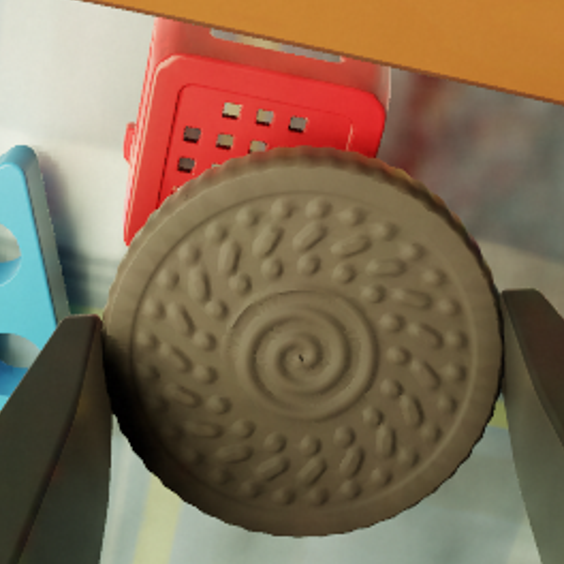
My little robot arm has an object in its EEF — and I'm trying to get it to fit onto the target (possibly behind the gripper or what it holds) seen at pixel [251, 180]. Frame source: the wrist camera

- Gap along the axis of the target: 6.5 mm
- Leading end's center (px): (300, 327)
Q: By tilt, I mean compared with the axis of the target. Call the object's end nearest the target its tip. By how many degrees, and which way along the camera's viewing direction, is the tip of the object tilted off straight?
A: 9° away from the camera
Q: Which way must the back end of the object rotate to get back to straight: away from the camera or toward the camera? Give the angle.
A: Away from the camera, 9°
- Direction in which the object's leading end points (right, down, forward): [0.05, -0.17, 0.98]
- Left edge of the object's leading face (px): (110, 323)
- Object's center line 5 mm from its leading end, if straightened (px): (301, 352)
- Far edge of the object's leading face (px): (297, 502)
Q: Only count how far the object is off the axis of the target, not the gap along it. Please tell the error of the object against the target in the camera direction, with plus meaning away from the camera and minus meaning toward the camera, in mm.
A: +16.4 mm
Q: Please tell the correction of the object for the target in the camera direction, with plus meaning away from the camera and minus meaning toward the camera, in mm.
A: -16.4 mm
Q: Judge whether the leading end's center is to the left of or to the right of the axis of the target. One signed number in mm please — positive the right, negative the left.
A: 6.1
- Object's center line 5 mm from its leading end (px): (301, 345)
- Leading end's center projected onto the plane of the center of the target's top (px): (299, 299)
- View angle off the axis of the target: 24°
